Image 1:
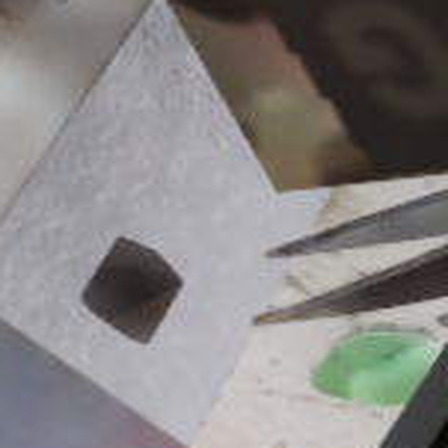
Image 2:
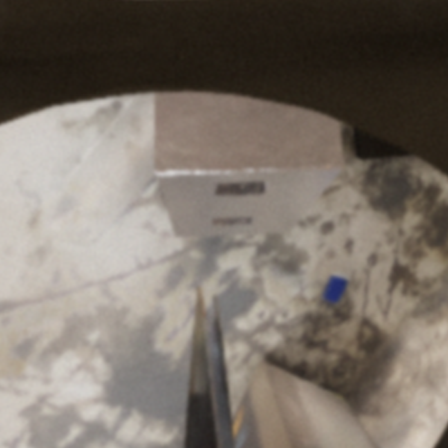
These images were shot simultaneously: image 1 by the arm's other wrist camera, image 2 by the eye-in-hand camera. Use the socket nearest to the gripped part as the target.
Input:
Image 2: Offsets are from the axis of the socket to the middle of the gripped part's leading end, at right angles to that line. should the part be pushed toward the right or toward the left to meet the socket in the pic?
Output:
toward the right
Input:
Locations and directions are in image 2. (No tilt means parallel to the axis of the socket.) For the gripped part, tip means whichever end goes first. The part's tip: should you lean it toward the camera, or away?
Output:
toward
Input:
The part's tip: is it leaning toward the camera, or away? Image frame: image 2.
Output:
away
